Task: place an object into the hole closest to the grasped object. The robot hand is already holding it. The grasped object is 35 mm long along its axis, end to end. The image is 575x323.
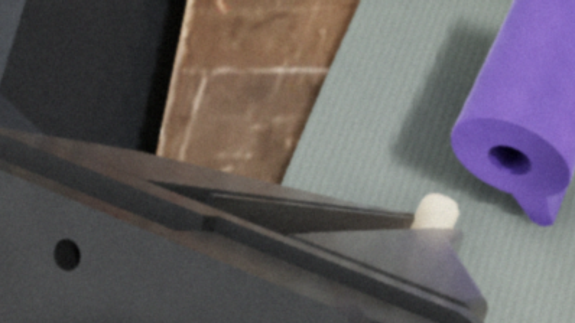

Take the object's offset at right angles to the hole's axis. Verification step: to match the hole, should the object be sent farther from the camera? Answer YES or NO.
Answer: NO
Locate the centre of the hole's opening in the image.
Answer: (509, 160)
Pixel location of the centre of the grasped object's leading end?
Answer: (443, 200)
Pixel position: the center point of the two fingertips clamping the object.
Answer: (433, 252)
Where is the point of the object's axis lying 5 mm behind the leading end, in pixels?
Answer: (434, 220)
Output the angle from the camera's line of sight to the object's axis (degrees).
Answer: 65°
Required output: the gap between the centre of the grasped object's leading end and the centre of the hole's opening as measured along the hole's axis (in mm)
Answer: 13.0 mm
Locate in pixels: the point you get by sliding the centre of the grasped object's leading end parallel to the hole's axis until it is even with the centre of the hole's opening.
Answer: (466, 150)
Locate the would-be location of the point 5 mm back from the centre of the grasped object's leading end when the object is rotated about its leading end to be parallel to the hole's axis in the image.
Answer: (434, 220)
